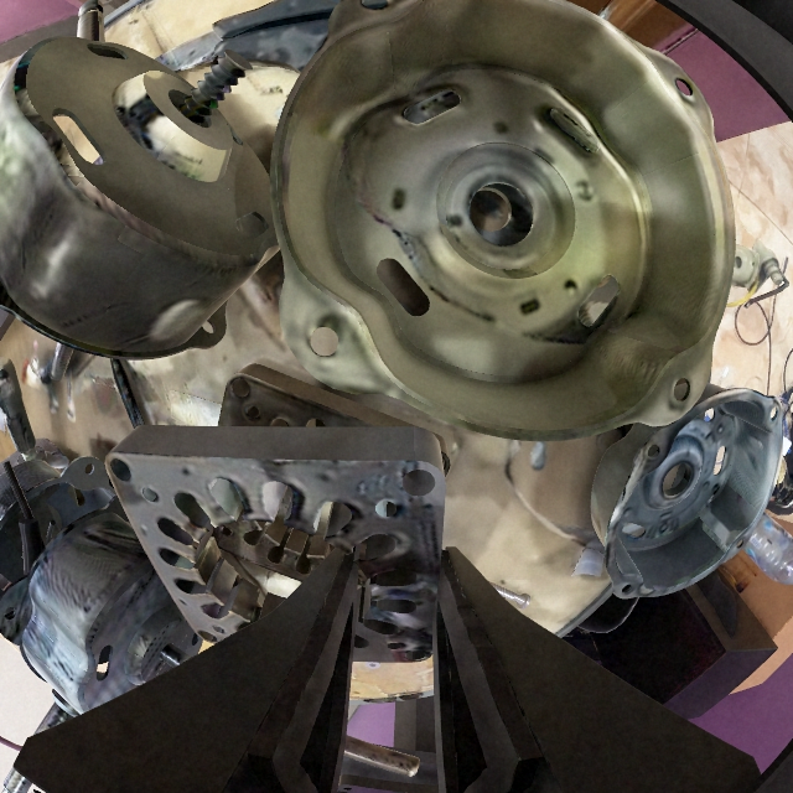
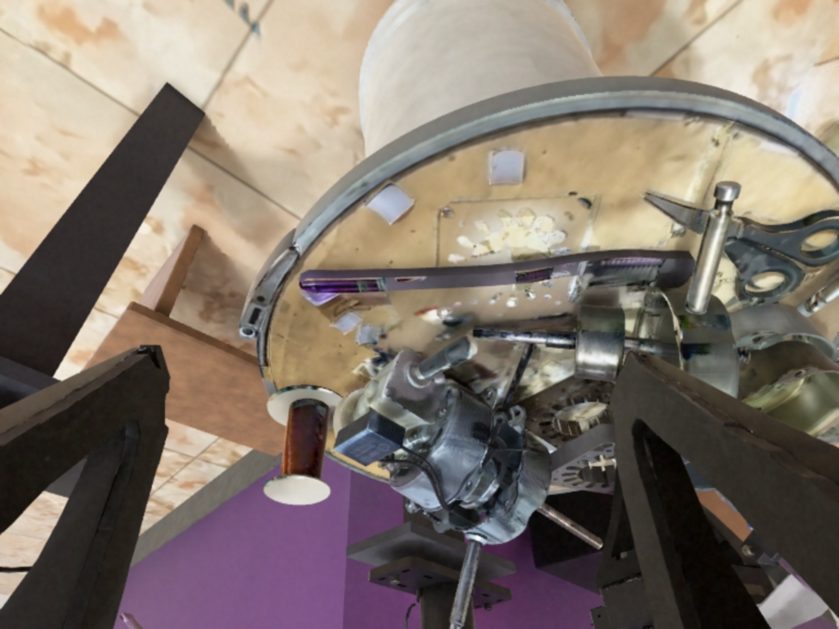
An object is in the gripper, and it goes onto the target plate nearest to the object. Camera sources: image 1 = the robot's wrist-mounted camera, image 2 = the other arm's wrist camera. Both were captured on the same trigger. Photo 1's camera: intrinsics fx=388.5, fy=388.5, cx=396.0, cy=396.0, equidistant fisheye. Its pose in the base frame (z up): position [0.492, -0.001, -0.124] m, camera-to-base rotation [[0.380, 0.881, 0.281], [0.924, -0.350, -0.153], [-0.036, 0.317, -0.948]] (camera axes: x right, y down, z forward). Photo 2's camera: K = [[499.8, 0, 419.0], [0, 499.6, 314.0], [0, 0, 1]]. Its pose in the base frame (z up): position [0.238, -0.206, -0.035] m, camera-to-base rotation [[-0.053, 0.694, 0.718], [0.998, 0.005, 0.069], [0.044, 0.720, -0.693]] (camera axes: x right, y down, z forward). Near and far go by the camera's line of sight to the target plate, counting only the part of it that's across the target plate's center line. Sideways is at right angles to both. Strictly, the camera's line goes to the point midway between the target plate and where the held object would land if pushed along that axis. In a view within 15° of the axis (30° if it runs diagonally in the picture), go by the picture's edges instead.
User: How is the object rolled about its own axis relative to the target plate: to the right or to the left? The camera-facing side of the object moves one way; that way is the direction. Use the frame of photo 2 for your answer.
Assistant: Left

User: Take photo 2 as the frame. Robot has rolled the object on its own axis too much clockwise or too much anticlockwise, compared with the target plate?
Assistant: anticlockwise

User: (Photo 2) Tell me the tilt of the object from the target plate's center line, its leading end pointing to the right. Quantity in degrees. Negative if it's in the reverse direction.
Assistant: 4

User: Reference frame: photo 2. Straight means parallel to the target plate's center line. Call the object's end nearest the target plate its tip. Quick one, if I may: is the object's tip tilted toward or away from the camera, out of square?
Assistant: Toward

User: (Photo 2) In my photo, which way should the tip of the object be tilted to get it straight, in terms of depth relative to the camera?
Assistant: Away from the camera

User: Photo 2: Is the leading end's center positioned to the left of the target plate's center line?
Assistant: No

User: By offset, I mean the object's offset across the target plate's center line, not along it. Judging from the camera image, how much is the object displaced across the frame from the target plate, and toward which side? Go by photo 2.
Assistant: 7.9 mm toward the right

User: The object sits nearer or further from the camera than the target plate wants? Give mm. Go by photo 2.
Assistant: Nearer, 2.0 mm.

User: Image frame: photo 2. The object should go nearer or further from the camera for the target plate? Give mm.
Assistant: Further, 2.0 mm.
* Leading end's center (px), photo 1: [291, 552]
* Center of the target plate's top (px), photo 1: [307, 507]
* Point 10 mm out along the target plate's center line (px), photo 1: [300, 525]
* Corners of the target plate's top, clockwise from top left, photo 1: [229, 366], [458, 456], [373, 606], [198, 539]
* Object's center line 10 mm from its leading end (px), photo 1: [283, 581]
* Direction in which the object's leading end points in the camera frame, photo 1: [0.01, -0.41, 0.91]
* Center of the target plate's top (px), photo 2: [583, 419]
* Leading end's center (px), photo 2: [606, 454]
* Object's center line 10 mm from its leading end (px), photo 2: [610, 468]
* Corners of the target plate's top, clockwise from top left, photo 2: [512, 420], [606, 375], [653, 417], [565, 454]
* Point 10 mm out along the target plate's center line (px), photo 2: [587, 431]
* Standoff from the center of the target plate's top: 31.2 mm
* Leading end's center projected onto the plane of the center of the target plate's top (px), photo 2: [593, 415]
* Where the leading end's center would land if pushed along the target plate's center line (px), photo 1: [316, 490]
